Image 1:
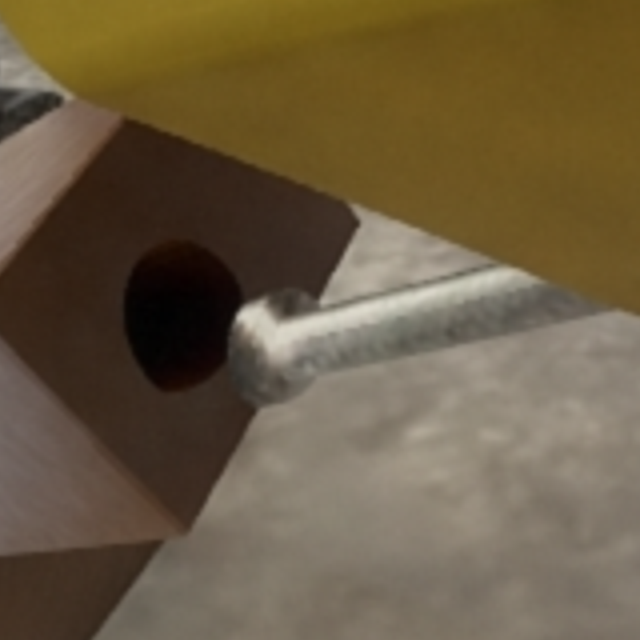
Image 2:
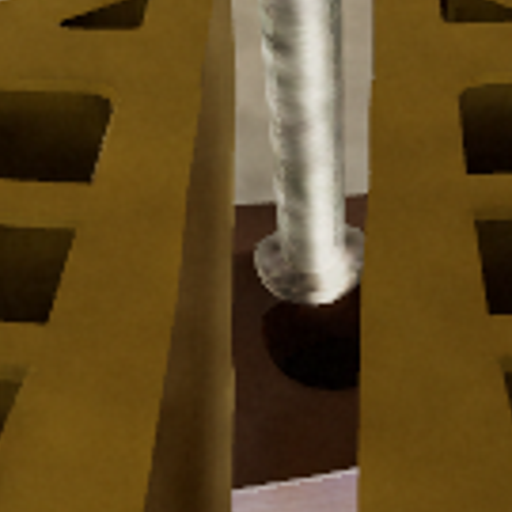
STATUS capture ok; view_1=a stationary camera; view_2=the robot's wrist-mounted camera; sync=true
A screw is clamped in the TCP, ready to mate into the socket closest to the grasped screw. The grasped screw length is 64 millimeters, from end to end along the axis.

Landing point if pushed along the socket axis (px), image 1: (232, 357)
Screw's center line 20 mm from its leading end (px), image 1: (486, 296)
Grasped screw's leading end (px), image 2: (314, 269)
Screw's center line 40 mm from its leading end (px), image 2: (303, 31)
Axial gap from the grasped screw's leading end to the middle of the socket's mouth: 0.0033 m
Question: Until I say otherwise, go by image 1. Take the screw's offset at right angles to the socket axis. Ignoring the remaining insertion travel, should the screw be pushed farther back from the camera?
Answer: No.
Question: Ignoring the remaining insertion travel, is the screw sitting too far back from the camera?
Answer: Yes.
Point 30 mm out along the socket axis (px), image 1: (525, 197)
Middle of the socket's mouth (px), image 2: (337, 336)
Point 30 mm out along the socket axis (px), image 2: (326, 200)
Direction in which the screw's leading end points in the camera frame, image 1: [-0.66, 0.20, 0.72]
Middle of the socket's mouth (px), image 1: (182, 312)
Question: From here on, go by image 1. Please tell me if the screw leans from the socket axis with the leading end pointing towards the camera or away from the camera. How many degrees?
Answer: 0°
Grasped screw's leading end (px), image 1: (262, 348)
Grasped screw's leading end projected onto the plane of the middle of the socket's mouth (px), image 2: (315, 282)
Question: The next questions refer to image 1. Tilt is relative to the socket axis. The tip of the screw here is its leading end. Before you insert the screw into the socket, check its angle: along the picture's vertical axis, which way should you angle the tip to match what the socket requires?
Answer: Down
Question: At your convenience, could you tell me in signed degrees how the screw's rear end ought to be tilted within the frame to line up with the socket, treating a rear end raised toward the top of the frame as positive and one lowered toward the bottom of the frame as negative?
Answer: +2°
